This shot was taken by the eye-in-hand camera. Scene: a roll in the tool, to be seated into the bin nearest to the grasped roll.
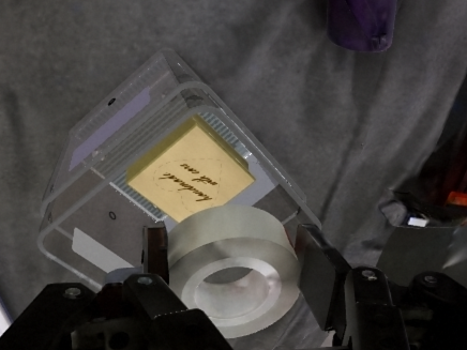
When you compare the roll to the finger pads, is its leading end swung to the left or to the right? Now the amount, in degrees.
1 deg left
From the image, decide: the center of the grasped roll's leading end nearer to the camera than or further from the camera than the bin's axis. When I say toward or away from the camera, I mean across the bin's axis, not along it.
nearer
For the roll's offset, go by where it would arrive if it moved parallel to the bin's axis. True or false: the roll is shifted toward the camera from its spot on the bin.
True
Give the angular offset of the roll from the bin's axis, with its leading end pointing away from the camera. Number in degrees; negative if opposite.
5
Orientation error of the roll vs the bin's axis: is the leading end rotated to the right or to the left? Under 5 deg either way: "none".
none
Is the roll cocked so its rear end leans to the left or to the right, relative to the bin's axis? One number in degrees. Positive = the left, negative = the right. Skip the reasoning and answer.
4
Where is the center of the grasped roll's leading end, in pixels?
(224, 258)
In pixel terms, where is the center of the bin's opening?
(187, 239)
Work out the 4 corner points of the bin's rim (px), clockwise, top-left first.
(35, 243), (205, 104), (322, 231), (173, 328)
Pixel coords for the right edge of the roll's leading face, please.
(290, 242)
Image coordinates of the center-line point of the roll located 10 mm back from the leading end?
(228, 276)
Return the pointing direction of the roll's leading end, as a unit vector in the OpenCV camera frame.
[0.02, -0.53, 0.85]
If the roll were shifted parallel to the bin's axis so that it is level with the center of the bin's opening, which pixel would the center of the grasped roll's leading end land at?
(211, 215)
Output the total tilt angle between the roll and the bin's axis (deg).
6
